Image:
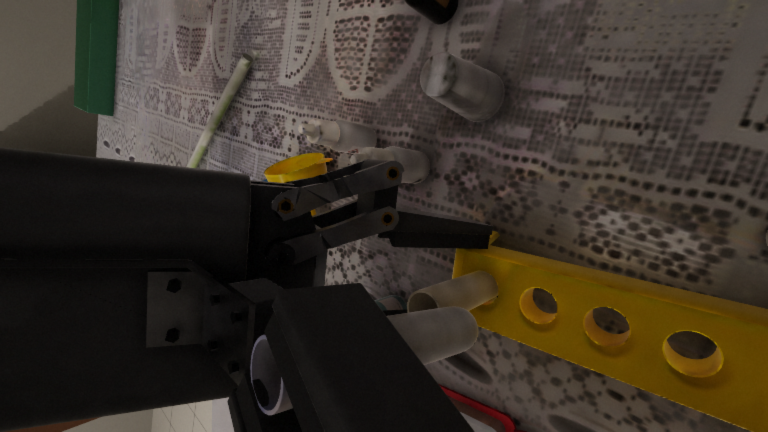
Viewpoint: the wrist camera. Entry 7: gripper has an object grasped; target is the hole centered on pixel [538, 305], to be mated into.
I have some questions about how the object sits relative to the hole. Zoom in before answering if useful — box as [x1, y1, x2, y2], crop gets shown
[390, 172, 650, 432]
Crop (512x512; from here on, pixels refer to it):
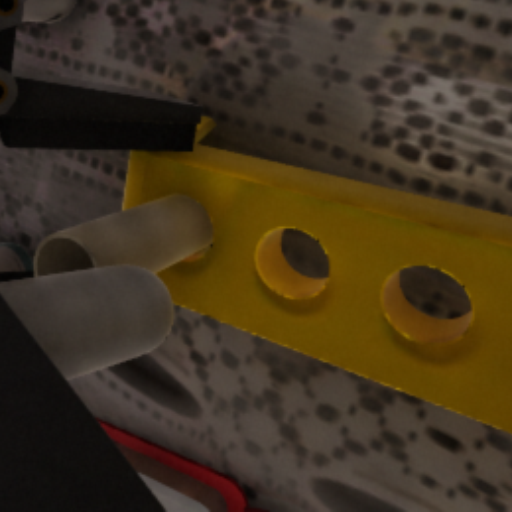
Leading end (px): [147, 304]
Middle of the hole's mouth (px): [291, 262]
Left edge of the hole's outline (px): [256, 256]
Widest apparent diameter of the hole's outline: 76 px
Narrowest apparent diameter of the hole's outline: 64 px
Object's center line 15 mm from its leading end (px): [95, 317]
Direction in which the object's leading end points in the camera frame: [0.74, 0.07, 0.67]
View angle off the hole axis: 21.8 deg
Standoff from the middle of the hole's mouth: 51.9 mm
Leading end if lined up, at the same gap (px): [201, 327]
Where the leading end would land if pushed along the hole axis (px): [246, 247]
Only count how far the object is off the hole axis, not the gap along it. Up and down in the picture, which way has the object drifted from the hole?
Up
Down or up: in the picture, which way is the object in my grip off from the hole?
up
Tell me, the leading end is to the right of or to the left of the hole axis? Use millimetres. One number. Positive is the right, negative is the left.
-10.5
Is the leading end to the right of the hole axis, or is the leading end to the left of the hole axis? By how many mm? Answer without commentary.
Left, 10.5 mm
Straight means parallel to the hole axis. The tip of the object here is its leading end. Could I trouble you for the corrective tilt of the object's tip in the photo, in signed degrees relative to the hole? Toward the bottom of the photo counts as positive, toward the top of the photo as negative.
-5.4°
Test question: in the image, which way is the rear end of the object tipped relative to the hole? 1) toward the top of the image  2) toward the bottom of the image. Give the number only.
1
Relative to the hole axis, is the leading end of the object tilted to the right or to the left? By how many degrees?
Right, 8.4 deg
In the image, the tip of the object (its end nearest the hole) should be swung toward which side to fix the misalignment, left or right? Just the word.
left
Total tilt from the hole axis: 9.9 deg
